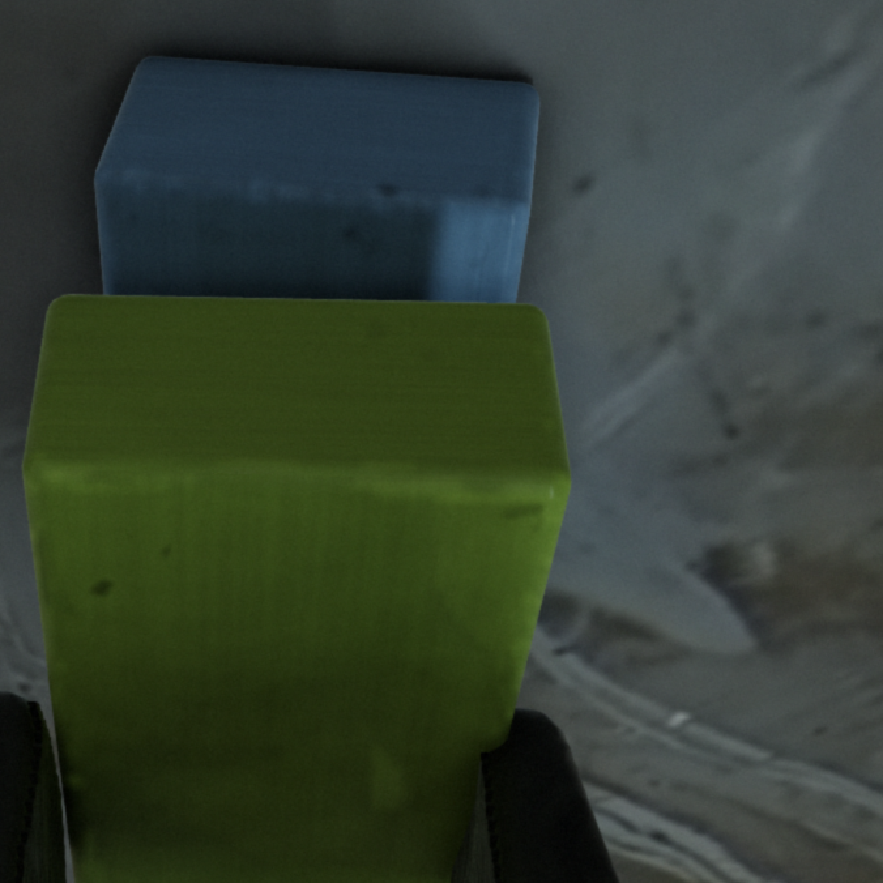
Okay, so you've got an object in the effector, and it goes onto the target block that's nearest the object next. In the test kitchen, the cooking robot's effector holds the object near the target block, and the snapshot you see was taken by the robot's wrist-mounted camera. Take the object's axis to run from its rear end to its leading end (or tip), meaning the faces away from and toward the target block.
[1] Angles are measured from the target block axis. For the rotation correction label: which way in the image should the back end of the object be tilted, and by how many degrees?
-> Left, 8°
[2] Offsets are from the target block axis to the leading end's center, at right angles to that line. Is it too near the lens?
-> Yes
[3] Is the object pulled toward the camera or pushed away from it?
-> pulled
